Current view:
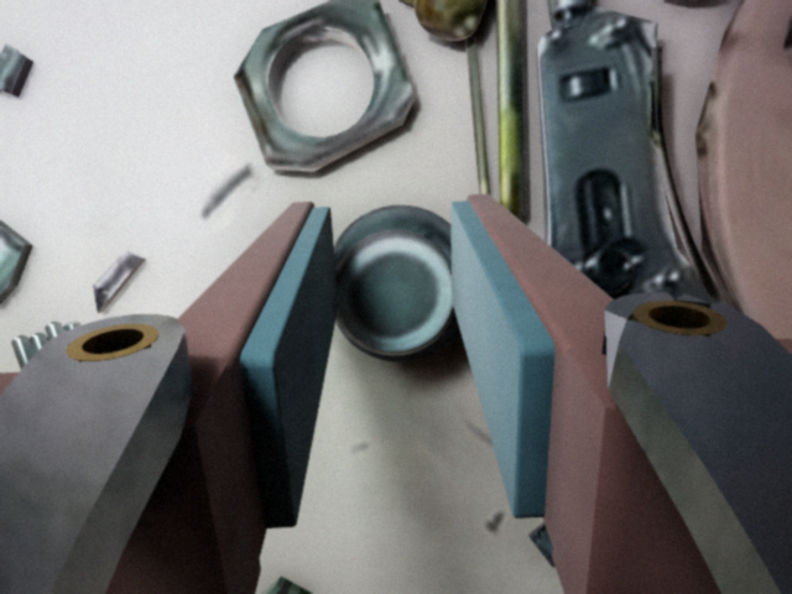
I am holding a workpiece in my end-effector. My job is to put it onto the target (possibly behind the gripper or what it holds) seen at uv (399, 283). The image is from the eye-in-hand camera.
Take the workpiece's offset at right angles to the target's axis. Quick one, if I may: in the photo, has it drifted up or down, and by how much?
Down, 2 mm
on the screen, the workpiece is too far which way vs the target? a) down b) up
a
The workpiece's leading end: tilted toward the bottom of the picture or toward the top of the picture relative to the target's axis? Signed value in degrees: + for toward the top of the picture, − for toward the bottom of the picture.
7
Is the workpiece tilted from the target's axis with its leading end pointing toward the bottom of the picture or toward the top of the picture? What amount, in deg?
7 degrees up
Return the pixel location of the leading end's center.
[394, 292]
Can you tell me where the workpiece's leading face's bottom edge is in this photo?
[394, 353]
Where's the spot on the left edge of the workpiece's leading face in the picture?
[332, 292]
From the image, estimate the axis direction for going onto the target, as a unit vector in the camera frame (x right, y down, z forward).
[0.07, -0.02, 1.00]
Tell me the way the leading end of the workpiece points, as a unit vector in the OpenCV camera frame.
[-0.01, -0.14, 0.99]
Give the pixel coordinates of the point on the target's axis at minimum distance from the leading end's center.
[395, 283]
